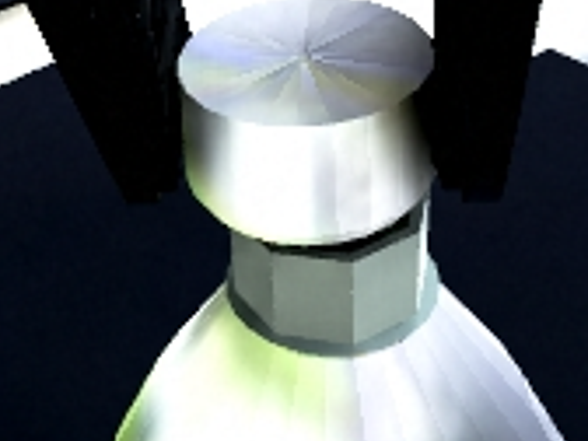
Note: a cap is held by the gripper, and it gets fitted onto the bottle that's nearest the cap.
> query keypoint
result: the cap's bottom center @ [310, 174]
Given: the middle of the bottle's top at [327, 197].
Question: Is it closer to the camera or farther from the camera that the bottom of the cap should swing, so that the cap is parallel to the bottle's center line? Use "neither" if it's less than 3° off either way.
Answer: neither
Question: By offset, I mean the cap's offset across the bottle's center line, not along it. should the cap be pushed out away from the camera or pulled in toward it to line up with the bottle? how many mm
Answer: pulled in toward the camera, 2 mm
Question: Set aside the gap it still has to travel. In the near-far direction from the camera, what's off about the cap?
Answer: It's too far from the camera.
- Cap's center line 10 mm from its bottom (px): [306, 103]
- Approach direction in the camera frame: [0.14, 0.81, 0.58]
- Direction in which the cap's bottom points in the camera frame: [0.15, 0.82, 0.56]
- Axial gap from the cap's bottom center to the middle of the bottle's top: 2 mm
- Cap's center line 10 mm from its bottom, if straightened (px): [307, 104]
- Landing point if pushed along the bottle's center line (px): [310, 188]
